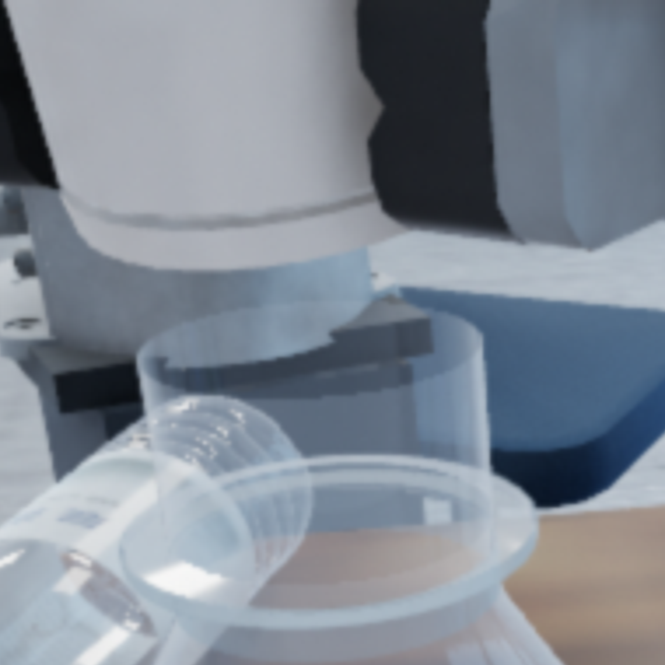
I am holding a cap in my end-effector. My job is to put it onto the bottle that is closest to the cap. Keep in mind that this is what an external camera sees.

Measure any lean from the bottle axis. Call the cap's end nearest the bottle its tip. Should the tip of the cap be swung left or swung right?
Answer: It should be swung left.

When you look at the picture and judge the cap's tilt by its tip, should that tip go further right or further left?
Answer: The tip should go further left.

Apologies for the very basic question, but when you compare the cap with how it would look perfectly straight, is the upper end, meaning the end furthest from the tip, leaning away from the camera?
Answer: No

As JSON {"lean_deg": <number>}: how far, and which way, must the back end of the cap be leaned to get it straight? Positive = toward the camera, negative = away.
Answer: {"lean_deg": -8}
